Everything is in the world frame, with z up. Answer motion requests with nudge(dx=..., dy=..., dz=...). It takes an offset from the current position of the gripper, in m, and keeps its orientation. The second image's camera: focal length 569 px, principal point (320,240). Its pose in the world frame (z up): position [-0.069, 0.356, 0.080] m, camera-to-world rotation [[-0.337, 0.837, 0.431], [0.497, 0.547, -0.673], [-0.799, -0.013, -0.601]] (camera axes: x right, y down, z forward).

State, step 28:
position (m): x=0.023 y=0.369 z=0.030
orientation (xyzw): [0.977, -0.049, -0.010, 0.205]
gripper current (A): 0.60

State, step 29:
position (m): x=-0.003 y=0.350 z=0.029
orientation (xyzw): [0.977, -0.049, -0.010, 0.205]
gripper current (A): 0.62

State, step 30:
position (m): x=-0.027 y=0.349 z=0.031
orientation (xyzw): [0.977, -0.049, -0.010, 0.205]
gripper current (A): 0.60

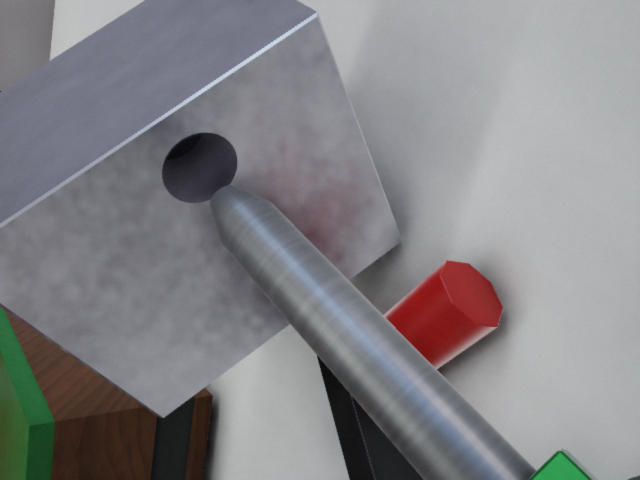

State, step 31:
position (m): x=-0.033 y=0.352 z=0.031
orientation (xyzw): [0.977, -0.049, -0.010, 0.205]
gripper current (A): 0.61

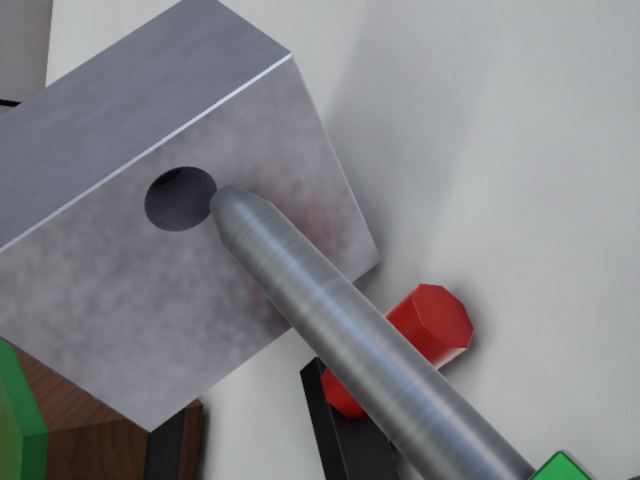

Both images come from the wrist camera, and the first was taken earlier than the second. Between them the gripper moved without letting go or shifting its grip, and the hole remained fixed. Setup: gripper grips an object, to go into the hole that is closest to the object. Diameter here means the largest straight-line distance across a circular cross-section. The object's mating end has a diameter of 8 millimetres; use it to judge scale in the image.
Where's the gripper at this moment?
x=-0.033 y=0.352 z=0.031
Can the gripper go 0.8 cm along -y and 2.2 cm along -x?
nudge(dx=-0.022, dy=-0.008, dz=0.000)
